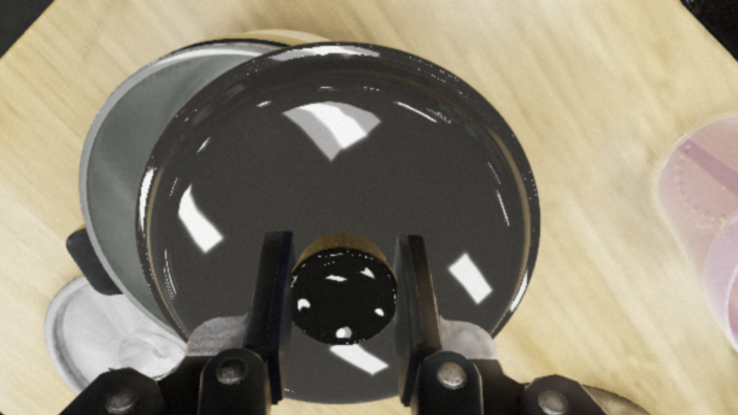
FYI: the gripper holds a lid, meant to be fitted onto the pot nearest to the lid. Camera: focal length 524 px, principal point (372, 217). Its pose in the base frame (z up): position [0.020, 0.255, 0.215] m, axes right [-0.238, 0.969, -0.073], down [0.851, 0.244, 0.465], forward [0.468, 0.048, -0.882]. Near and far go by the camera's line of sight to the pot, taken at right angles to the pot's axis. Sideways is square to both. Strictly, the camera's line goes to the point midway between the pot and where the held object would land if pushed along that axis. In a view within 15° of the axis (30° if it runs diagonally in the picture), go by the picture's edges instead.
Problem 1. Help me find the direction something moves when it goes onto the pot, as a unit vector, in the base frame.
[0.00, 0.00, -1.00]
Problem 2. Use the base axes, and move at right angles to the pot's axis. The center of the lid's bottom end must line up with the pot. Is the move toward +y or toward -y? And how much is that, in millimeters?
29.6 mm -y
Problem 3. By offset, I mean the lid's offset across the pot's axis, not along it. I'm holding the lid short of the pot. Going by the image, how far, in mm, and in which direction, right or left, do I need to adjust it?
27.5 mm, left
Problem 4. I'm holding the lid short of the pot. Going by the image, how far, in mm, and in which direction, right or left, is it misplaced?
27.5 mm, right
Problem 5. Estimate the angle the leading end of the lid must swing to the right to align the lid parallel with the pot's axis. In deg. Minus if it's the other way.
5.4
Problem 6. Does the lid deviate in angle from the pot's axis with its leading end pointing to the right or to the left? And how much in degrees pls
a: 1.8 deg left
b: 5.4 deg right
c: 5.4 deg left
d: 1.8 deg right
c
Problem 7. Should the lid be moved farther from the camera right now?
Yes
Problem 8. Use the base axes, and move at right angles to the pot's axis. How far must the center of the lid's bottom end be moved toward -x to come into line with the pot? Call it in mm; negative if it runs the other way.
-12.3
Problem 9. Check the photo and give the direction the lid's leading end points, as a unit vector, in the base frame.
[0.09, -0.11, -0.99]
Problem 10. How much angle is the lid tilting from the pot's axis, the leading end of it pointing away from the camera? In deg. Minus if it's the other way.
5.9
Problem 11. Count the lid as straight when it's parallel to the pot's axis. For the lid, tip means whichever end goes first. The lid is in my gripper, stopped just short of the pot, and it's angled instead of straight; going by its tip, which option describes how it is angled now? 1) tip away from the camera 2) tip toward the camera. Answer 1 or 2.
1
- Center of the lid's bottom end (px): (342, 248)
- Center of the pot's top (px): (256, 232)
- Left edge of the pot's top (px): (76, 163)
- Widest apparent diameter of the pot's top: 373 px
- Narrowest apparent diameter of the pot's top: 309 px
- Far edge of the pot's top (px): (213, 357)
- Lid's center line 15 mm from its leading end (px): (342, 274)
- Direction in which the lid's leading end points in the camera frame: [-0.05, -0.41, 0.91]
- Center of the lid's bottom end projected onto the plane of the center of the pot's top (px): (348, 223)
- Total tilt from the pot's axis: 8.0 deg
